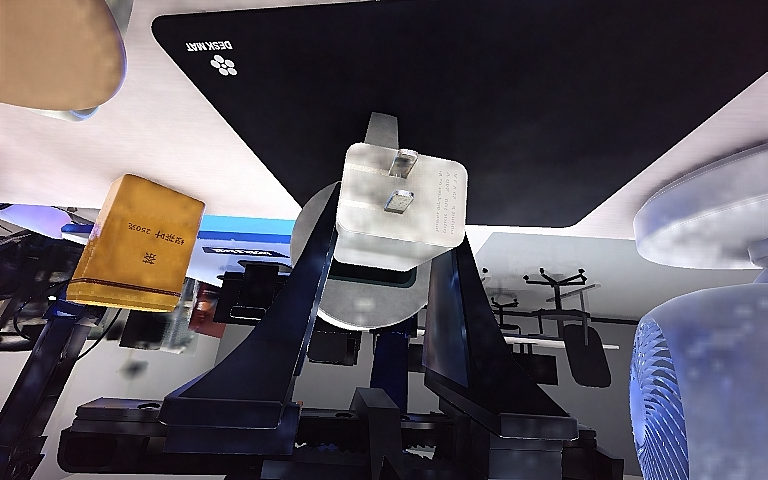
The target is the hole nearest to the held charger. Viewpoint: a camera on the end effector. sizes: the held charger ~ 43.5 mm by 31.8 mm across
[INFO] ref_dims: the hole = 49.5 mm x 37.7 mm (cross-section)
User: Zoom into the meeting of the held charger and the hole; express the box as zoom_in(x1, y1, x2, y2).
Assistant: zoom_in(260, 100, 530, 370)
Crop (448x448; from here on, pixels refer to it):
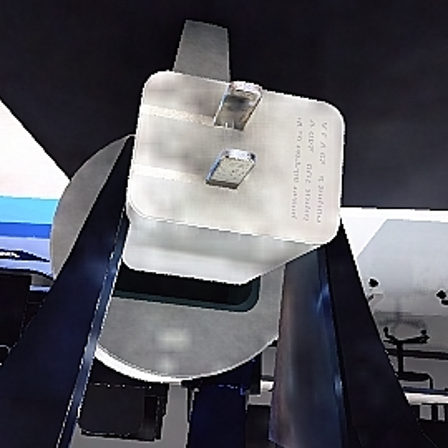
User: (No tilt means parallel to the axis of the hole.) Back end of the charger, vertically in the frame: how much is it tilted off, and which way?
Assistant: 5°, down
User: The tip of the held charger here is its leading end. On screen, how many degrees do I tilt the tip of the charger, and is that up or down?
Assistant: 5°, down
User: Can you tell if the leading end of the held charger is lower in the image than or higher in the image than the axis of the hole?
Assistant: Higher
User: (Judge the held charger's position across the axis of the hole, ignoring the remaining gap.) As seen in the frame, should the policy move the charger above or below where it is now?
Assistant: Below
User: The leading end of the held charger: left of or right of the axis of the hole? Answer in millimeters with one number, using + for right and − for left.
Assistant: 1.3
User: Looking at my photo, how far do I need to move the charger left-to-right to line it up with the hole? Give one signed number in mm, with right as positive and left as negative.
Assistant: -1.3 mm
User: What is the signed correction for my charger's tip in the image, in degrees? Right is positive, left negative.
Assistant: -2°
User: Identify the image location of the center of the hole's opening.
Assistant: [184, 243]
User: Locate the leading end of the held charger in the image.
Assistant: [193, 229]
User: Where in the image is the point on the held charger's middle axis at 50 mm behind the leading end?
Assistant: [226, 181]
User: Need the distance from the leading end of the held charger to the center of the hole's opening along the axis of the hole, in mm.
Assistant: 8.0 mm
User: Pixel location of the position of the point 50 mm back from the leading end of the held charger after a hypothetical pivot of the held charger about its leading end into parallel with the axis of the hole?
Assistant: [233, 164]
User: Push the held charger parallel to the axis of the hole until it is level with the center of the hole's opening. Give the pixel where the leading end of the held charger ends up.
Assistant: [188, 236]
